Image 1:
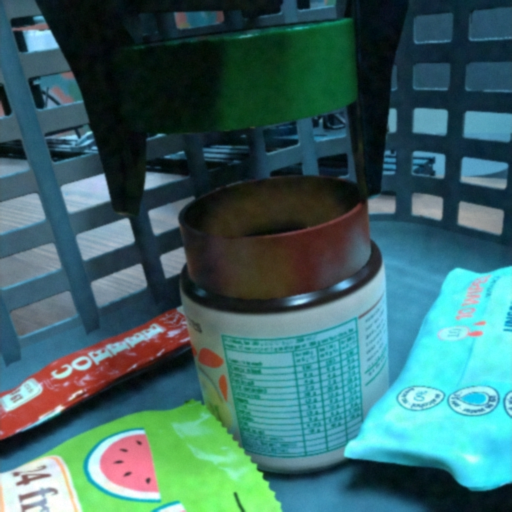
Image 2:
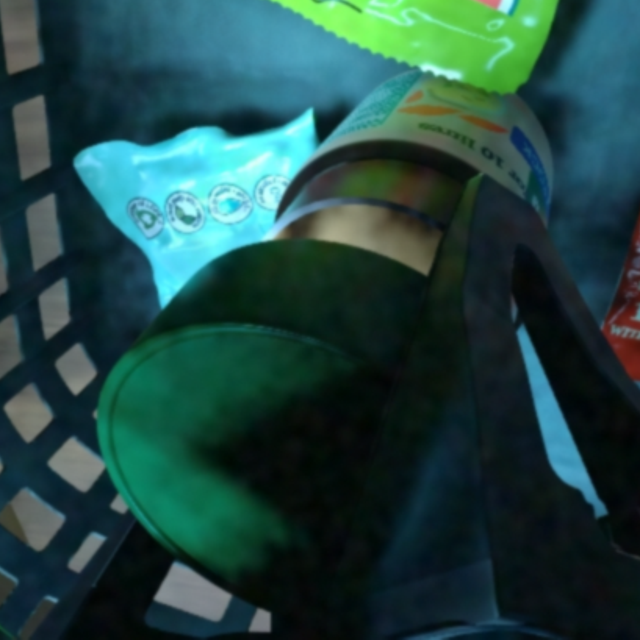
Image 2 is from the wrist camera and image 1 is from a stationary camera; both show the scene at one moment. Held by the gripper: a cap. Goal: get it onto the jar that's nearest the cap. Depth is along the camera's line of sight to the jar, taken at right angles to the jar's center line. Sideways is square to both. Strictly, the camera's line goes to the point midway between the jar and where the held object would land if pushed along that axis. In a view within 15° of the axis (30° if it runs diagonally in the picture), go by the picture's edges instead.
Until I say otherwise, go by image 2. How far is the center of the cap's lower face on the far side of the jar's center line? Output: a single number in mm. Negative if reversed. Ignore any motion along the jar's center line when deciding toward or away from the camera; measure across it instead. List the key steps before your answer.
Image 2: leading end at (339, 401), jar at (374, 317)
Image 1: leading end at (240, 108), jar at (271, 202)
Let g be the gap along the axis, d the offset away from image 2's camera, and s the offset to the right in image 2
s ≈ 0.8 mm
In image 2 it looks 15.7 mm out along the axis: 0.66 g + 0.75 d = 15.7
In image 1 it looks 28.2 mm out along the axis: 0.95 g + 0.12 d + 0.28 s = 28.2
Solving: g = 30.2 mm, d = -5.6 mm
Answer: -5.6
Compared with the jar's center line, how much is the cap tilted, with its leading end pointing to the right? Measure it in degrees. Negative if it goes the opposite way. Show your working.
Leading end at (339, 401)
20 mm back along its center line: (294, 496)
If it were straight, that would be at (295, 495)
The difference has a component of 0.5 px to the left
At about 6.62 px/mm, that's 0.5 / 6.62 = 0.1 mm
Its back end leans asin(0.1 / 20) = 0° that way
Answer: 0
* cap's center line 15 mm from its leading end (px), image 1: (234, 53)
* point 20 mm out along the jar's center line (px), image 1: (263, 139)
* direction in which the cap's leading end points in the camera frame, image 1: [0.12, 0.91, 0.39]
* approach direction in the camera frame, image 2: [0.23, -0.45, 0.86]
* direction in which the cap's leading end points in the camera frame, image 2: [0.24, -0.46, 0.86]
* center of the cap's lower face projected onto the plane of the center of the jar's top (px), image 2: (386, 301)
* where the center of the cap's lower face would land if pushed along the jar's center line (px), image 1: (254, 206)
